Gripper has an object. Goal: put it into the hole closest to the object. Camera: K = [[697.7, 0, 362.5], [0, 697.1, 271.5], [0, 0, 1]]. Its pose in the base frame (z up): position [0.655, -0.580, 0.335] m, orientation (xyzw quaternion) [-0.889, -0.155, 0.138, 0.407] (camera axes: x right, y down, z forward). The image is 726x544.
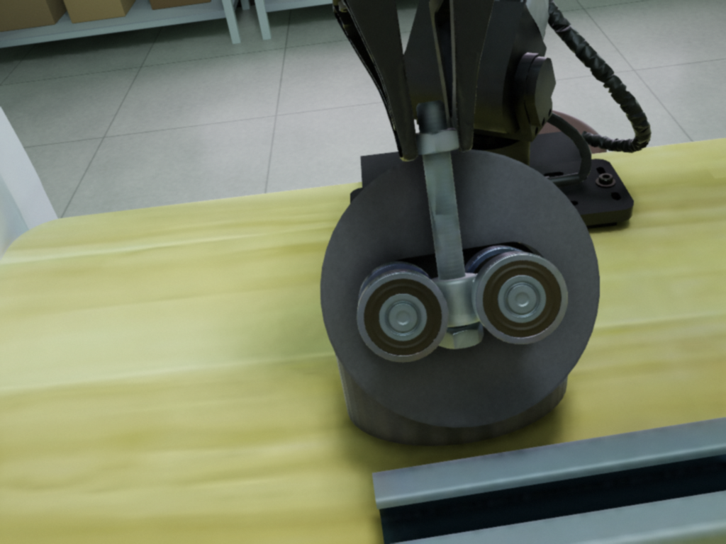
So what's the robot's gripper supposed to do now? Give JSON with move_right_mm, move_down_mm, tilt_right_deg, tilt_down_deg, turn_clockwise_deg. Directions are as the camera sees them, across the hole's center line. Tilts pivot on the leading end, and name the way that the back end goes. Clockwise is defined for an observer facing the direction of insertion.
{"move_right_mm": 5.7, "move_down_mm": -0.5, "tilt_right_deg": 1, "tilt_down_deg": -1, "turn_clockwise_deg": 0}
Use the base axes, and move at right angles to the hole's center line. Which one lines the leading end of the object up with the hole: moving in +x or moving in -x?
+x
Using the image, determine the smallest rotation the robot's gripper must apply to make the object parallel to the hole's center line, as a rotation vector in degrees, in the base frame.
[-1, 0, 1]
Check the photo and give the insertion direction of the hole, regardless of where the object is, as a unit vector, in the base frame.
[-0.40, 0.73, -0.56]
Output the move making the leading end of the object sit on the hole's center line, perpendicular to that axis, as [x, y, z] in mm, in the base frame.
[5.1, 2.5, -0.3]
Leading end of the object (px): [448, 292]
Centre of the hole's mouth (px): [460, 290]
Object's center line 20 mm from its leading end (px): [453, 298]
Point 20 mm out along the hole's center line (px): [468, 296]
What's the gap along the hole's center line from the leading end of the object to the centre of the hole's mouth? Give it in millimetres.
Can't tell exactly from nearly end-on: about 0 to 25 mm. A look from the side would settle it.
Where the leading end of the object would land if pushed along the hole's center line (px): [448, 292]
